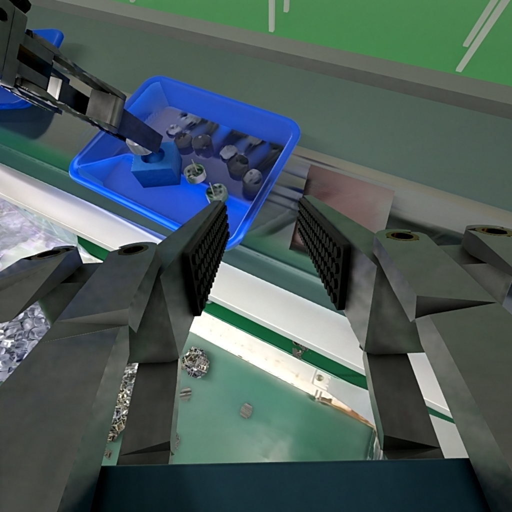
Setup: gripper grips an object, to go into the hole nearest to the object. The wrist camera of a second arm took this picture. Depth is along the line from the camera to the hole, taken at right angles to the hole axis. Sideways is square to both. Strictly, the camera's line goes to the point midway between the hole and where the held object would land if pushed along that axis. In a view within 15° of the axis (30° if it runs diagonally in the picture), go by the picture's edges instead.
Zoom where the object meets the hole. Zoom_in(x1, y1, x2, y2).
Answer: zoom_in(90, 110, 190, 210)
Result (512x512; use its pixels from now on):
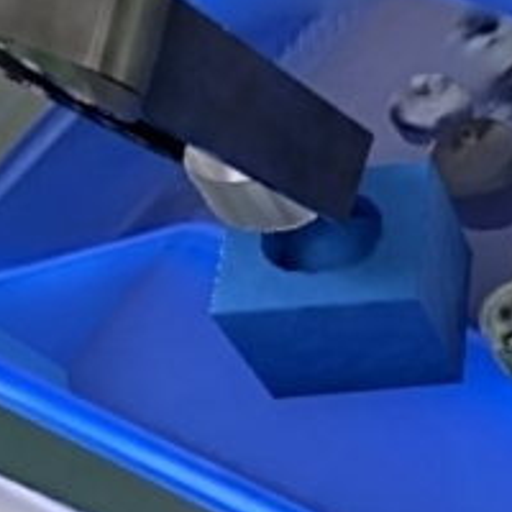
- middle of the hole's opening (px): (321, 231)
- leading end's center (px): (276, 194)
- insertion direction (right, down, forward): [0.05, 0.37, 0.93]
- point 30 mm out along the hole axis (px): (261, 129)
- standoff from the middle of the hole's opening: 15 mm
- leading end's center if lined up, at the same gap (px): (293, 183)
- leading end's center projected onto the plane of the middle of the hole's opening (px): (305, 241)
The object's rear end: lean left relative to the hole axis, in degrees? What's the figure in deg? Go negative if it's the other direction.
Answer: 1
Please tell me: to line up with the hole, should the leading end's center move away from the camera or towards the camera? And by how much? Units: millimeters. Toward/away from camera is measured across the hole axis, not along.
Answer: 1 mm away
